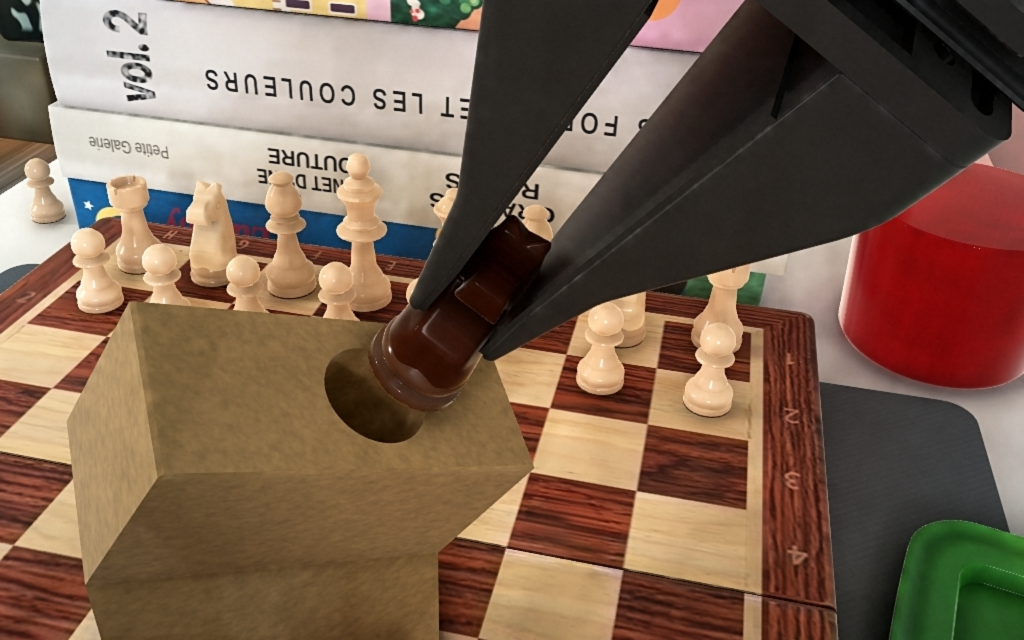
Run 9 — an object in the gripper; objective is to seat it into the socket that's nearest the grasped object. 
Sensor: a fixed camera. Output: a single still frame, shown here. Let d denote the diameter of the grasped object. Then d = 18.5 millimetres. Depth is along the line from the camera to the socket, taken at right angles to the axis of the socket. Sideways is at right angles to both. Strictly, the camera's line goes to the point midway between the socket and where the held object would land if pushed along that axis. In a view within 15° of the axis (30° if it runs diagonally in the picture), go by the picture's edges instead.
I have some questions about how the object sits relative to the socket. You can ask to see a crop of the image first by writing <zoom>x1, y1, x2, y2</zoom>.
<zoom>290, 100, 660, 470</zoom>
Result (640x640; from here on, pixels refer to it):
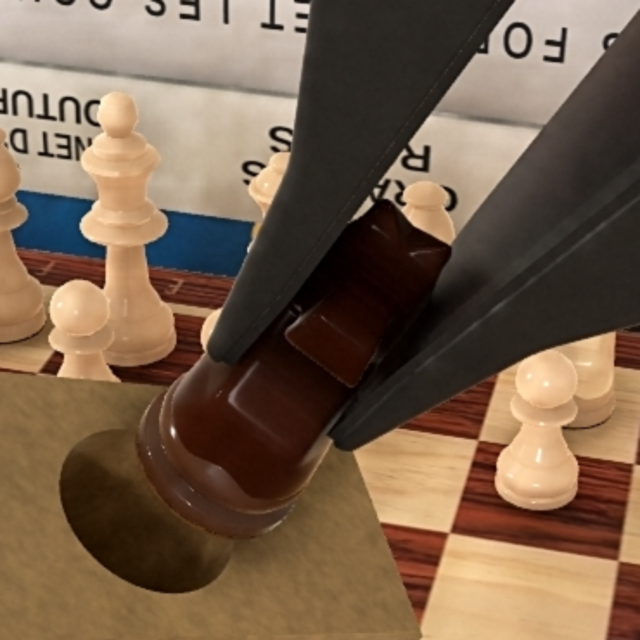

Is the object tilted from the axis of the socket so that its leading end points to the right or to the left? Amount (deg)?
0.0°

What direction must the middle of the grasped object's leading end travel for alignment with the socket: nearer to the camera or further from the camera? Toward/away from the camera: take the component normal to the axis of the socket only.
nearer

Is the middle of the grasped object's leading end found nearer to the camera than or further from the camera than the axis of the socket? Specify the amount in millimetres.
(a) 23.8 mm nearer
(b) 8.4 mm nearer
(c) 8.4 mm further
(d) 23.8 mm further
c

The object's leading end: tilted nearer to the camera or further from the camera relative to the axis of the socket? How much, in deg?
0.2° further
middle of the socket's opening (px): [148, 509]
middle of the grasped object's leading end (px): [212, 466]
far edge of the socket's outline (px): [193, 459]
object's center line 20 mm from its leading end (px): [311, 354]
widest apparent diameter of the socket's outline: 194 px
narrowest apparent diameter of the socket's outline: 139 px
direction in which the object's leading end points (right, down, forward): [-0.55, 0.58, 0.60]
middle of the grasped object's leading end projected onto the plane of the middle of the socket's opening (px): [201, 479]
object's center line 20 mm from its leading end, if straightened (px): [311, 353]
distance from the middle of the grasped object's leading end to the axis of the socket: 8.7 mm
